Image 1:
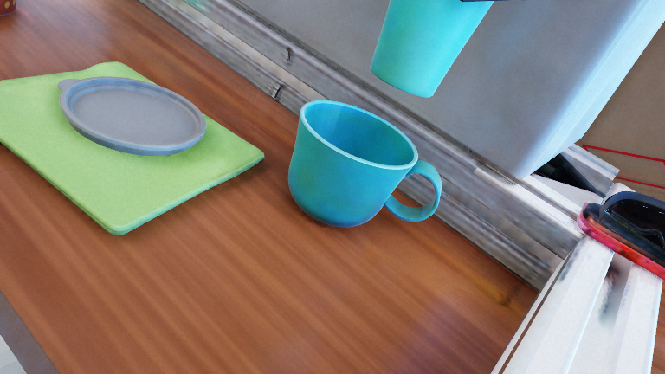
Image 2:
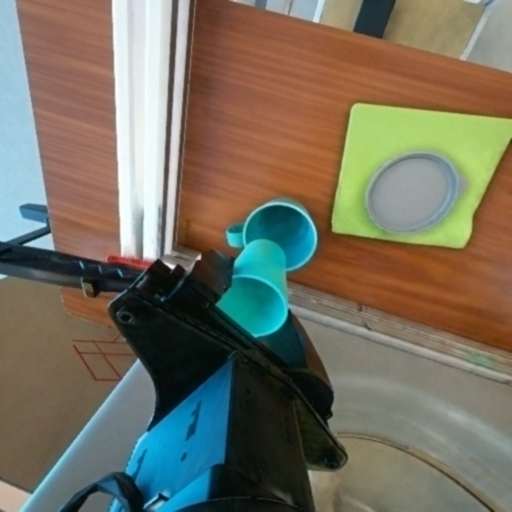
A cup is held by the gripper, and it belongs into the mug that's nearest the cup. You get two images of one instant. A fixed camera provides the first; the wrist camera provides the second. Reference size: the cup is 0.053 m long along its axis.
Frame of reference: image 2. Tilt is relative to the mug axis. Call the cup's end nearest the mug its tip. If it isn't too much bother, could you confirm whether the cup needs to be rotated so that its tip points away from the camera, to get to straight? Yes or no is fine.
Yes
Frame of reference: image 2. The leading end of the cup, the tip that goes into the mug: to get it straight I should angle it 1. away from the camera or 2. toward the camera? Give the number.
1
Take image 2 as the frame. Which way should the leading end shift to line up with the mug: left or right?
Right
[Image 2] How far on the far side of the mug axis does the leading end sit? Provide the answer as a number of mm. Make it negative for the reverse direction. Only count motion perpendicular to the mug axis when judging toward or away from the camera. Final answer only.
4.5
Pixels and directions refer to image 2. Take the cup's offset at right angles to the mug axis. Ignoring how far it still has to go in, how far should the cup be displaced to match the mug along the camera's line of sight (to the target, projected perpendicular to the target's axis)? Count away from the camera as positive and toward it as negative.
-4.5 mm
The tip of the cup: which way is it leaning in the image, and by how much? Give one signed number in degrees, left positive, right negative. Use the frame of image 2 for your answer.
2°
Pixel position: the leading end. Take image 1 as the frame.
(400, 82)
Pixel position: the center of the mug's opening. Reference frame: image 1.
(360, 131)
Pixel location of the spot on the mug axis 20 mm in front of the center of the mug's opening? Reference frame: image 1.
(378, 92)
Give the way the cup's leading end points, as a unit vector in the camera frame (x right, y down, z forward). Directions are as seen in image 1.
[-0.36, 0.82, 0.44]
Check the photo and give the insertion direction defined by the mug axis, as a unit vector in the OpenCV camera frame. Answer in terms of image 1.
[-0.36, 0.80, 0.49]
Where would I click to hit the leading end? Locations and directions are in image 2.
(264, 257)
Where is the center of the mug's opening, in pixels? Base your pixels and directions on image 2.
(278, 239)
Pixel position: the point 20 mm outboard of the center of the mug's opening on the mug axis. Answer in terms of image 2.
(275, 250)
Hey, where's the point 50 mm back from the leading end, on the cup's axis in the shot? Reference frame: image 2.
(249, 304)
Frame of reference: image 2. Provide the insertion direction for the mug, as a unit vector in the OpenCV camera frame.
[0.20, -0.44, 0.87]
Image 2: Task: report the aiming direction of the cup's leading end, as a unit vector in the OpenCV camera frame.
[0.19, -0.49, 0.85]
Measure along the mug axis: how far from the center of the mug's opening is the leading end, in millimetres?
27.8 mm
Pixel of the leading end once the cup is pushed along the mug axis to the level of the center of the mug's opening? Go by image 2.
(270, 242)
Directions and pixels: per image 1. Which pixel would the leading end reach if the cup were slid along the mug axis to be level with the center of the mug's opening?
(375, 136)
